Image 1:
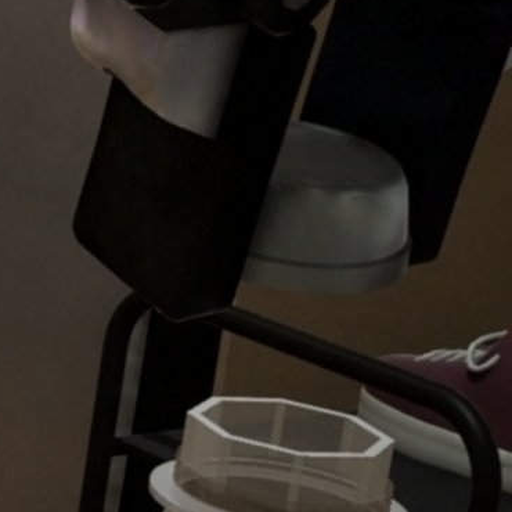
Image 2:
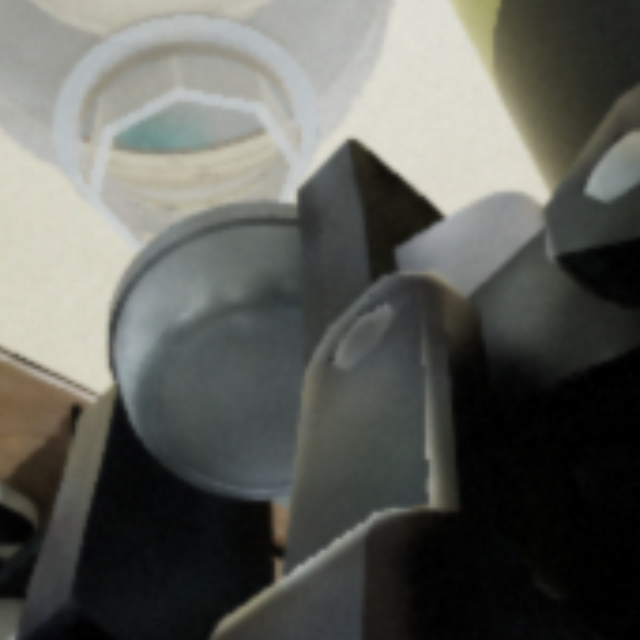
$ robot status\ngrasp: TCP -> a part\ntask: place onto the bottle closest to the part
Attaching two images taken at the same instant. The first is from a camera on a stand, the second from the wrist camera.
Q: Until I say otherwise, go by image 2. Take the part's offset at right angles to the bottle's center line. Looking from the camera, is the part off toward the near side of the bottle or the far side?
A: Far side
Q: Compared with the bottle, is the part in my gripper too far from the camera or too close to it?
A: It's too far from the camera.
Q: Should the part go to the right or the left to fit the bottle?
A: It should go to the left.
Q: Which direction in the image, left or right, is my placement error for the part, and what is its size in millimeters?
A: Right, 4.2 mm
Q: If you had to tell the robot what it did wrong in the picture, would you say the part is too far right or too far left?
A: I'd say it's too far right.
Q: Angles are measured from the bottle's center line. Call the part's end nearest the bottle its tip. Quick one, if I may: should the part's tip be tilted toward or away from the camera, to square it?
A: Toward
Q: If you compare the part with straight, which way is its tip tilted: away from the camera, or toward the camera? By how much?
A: Away from the camera, 10 degrees
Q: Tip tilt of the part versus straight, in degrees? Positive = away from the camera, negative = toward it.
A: +10°
